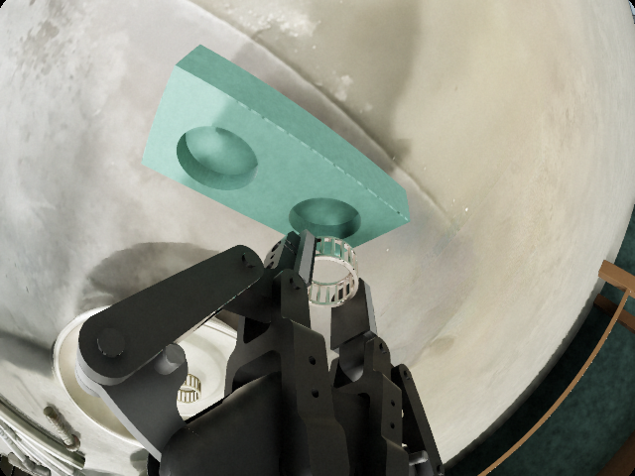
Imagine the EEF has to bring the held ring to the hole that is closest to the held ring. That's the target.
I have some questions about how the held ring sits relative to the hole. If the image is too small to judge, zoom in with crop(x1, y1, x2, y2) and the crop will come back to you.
crop(260, 130, 440, 310)
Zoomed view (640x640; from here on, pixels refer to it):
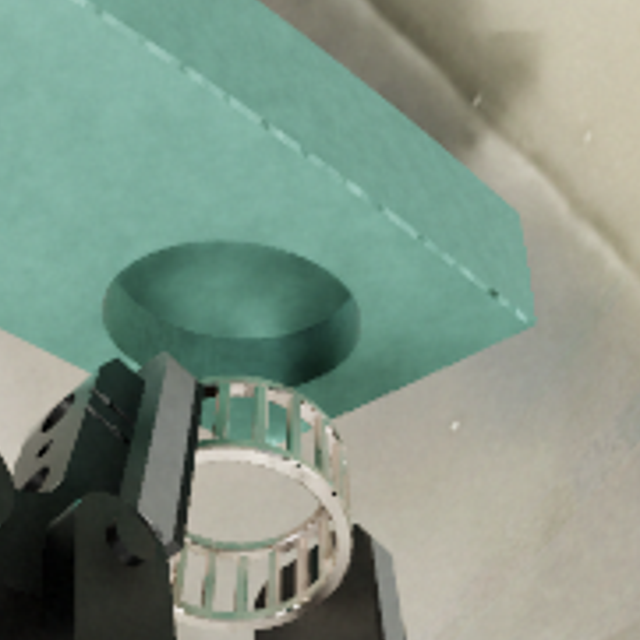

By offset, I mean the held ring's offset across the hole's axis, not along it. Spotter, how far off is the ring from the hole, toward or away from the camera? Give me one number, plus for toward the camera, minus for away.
-13.4 mm

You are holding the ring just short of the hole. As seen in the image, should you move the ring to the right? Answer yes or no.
No

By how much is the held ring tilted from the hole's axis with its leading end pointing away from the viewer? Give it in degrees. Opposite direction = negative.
+27

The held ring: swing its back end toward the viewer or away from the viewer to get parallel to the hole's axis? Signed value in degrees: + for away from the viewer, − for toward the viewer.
+27
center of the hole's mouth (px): (231,325)
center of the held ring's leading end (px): (235,469)
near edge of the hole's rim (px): (236,241)
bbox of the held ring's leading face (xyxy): [125, 374, 347, 552]
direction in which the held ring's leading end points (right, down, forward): [0.07, -0.51, 0.85]
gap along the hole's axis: 16.9 mm
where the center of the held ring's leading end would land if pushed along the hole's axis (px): (242,374)
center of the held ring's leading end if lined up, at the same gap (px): (223,424)
